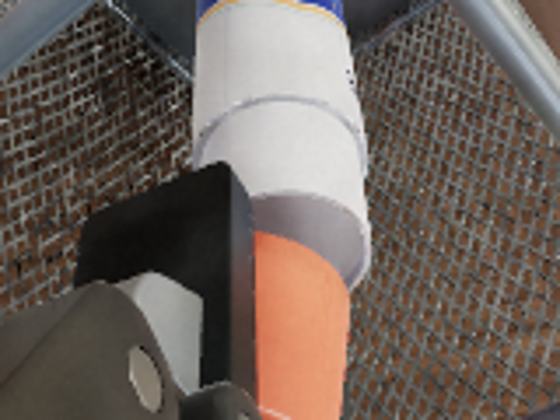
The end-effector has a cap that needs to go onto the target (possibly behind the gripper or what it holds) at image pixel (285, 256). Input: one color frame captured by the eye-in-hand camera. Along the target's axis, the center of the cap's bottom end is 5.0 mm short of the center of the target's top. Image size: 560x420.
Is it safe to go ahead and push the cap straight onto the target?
No. Swing the cap's tail end 8° right and 4° towards the camera, pivoting on its leading end. Shift the cap 5.1 mm right and 2.6 mm towards the camera. Then slide it straight on.
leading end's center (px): (248, 298)
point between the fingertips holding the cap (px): (219, 278)
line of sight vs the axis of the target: 44°
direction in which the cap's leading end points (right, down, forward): [0.15, -0.75, 0.65]
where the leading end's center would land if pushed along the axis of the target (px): (248, 272)
